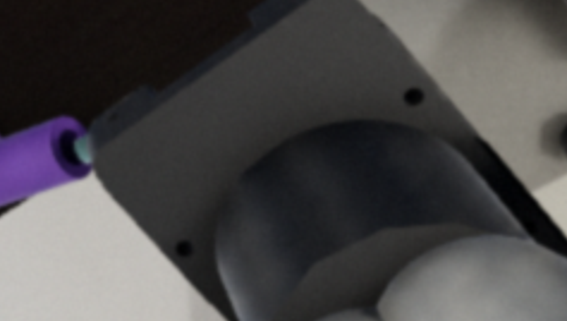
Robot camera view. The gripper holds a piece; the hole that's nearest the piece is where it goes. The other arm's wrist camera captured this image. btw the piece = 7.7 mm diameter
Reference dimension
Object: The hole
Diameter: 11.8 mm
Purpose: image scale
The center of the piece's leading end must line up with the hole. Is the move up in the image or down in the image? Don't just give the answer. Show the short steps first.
Leading end at [82, 151], hole at [72, 147]
Gap along the axis ≈ 4.8 mm
Pushed straight in, it lands at [70, 155]
Its miss has a component of 7.4 px down in the image
Scale that way ≈ 3.31 px/mm
Offset = 7.4 / 3.31 = 2.2 mm
Answer: up
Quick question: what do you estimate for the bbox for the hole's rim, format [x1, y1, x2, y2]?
[58, 129, 85, 165]
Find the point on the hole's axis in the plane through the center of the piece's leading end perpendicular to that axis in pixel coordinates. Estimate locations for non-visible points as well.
[84, 143]
